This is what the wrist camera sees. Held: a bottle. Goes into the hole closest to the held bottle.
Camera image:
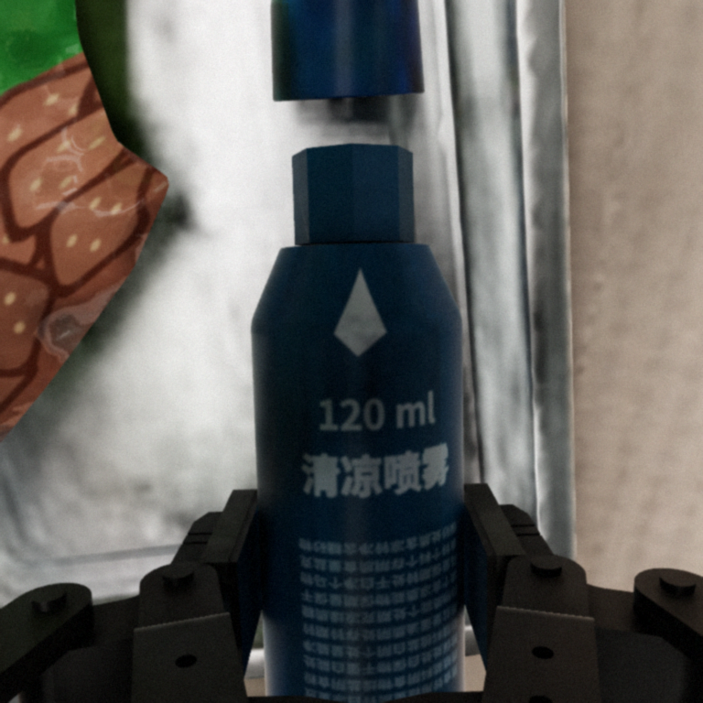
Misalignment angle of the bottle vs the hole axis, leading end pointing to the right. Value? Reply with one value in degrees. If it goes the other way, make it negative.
1
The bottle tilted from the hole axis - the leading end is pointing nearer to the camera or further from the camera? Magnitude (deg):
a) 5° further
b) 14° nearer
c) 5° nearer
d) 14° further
d
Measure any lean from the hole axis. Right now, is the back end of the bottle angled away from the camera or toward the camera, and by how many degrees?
Toward the camera, 14 degrees
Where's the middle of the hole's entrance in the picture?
(348, 97)
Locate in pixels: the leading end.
(352, 154)
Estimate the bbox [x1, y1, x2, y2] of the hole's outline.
[285, 94, 412, 101]
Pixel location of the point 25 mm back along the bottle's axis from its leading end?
(355, 283)
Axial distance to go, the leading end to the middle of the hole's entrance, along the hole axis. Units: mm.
10.4 mm
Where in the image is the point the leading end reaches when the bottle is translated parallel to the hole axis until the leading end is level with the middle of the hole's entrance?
(349, 97)
